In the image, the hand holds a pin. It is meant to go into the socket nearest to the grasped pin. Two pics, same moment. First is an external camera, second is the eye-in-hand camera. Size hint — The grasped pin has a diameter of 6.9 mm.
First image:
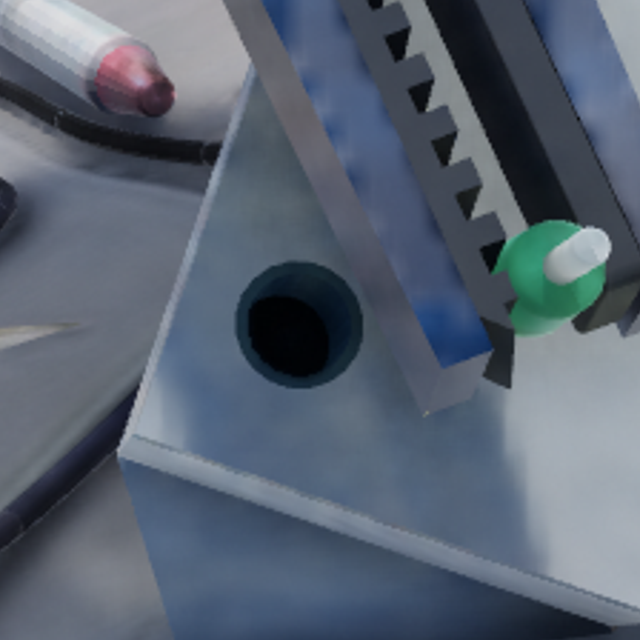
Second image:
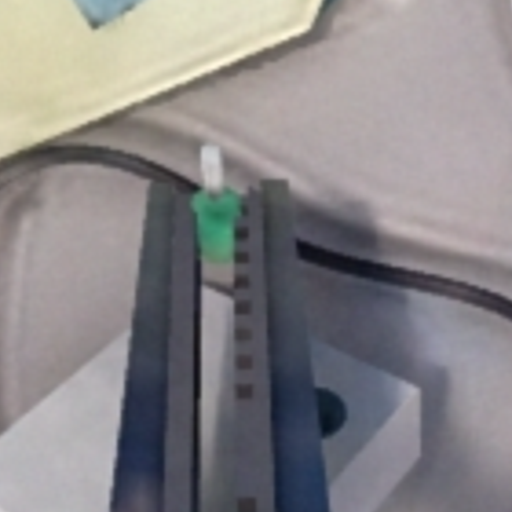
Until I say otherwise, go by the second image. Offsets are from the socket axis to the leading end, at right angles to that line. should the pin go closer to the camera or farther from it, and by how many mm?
closer to the camera, 6 mm

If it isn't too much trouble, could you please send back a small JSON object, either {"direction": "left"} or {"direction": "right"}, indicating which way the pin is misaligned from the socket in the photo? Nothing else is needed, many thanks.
{"direction": "left"}

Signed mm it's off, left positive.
10 mm
